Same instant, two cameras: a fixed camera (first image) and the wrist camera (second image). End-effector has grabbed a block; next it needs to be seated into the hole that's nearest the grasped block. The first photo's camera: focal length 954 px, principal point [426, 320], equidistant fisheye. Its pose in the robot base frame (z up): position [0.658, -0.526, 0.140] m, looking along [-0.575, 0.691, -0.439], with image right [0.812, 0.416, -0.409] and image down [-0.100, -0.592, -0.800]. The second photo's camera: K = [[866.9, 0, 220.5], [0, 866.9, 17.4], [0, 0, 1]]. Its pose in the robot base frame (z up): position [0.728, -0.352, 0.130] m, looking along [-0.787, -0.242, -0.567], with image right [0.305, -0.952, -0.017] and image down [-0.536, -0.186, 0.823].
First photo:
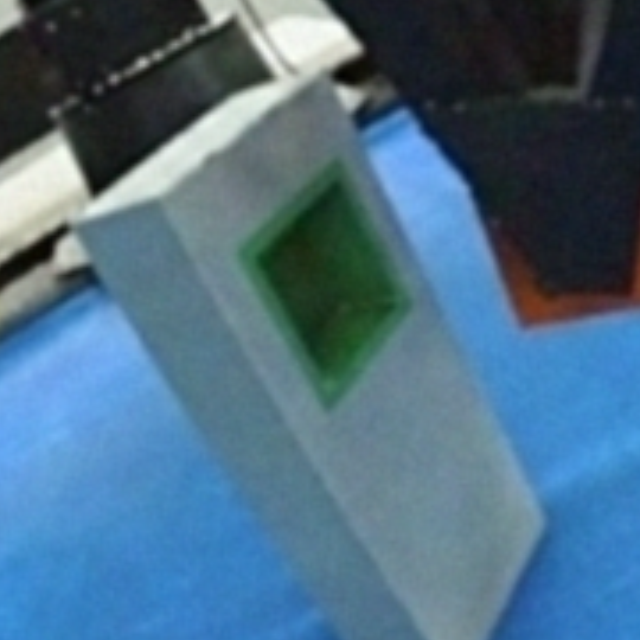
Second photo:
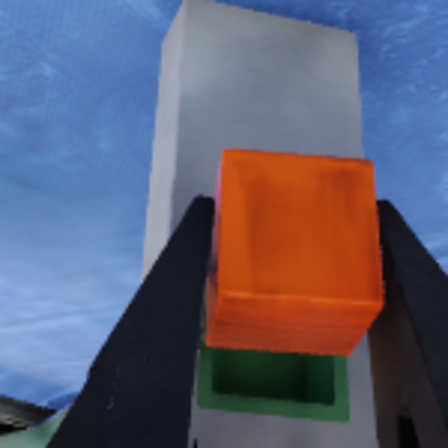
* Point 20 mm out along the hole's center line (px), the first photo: [430, 265]
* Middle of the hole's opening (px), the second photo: [274, 332]
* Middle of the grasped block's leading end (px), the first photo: [507, 225]
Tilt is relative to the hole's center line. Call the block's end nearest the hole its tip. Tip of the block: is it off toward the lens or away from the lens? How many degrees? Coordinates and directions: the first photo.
Toward the lens, 13°
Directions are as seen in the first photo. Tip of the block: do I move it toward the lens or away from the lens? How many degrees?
Away from the lens, 13°
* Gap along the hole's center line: 29.2 mm
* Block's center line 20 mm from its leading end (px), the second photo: [295, 234]
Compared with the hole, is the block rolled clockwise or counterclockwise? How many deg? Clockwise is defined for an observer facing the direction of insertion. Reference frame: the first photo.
Clockwise, 1°
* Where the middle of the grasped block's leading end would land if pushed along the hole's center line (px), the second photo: [227, 323]
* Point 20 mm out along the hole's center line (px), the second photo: [312, 305]
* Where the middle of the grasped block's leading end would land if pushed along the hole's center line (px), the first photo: [364, 251]
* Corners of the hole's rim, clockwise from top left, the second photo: [216, 262], [330, 278], [335, 406], [211, 392]
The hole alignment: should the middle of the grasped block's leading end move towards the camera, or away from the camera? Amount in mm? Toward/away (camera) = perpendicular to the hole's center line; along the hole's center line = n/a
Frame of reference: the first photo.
Towards, 9.6 mm
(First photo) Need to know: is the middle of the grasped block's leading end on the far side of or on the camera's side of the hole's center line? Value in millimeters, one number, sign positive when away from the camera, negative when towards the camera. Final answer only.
9.6
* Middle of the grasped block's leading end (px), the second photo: [277, 281]
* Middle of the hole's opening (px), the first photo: [333, 281]
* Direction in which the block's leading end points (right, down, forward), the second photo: [-0.09, 0.61, 0.78]
